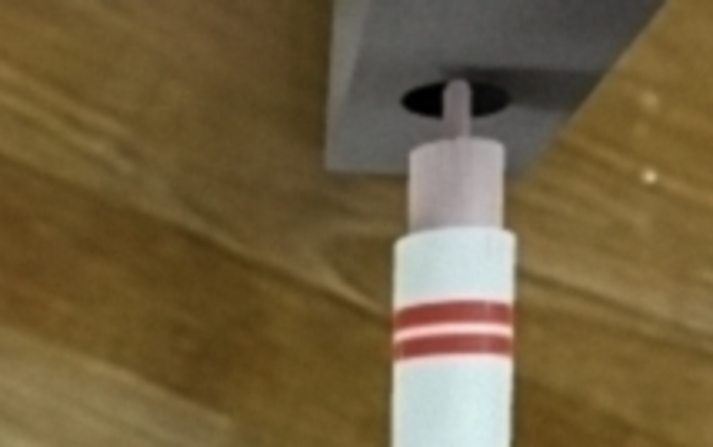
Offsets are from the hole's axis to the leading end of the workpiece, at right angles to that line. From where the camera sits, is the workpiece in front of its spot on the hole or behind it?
in front
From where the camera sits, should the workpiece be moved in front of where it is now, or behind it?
behind
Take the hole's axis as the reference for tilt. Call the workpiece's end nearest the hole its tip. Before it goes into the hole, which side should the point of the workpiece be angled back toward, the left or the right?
It should be angled back toward the right.
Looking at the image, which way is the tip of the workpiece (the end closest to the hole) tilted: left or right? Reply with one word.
left
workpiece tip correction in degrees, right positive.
4
